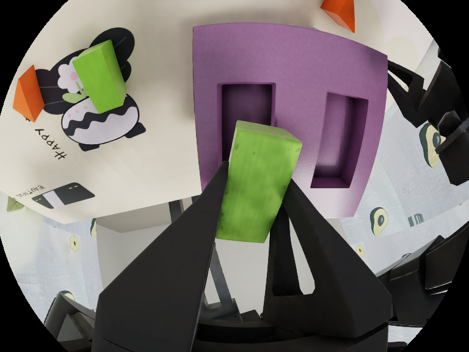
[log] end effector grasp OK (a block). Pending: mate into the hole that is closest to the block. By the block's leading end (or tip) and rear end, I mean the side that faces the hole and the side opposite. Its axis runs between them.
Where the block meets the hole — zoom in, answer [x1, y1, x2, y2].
[90, 20, 380, 310]
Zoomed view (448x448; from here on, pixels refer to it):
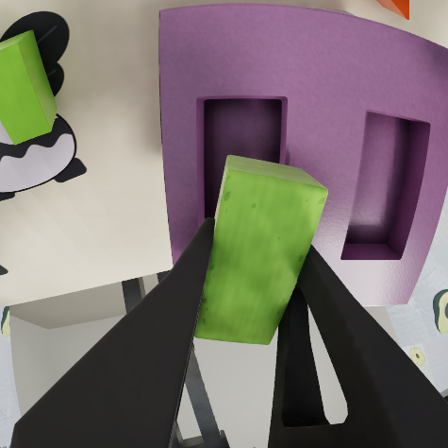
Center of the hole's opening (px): [239, 182]
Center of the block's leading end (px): [246, 236]
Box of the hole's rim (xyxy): [193, 95, 287, 258]
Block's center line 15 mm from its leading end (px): [249, 256]
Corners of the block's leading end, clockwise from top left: [224, 152], [302, 168], [262, 300], [200, 292]
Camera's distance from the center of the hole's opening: 10.0 cm
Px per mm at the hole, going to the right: 2.6
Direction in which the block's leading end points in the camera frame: [0.01, -0.46, 0.89]

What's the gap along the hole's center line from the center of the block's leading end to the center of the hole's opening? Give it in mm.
Unclear when looking along the axis: roughly 0 to 11 mm. A side view would help.
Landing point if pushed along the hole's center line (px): [246, 228]
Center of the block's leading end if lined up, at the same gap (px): [238, 187]

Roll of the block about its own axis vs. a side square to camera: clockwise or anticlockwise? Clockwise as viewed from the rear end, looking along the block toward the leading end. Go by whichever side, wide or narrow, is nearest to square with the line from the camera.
Clockwise

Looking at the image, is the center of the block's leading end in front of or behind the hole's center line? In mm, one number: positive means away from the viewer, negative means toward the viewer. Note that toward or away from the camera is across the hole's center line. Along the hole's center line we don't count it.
19.6

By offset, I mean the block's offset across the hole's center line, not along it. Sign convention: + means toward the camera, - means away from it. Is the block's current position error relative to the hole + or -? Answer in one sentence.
The error is -.

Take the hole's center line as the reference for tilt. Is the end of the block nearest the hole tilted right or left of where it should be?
left

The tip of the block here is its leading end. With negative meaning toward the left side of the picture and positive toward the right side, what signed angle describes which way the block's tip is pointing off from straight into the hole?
-4°

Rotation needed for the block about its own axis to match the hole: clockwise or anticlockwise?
Anticlockwise

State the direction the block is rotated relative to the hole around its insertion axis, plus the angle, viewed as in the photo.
clockwise, 10°
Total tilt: 4°
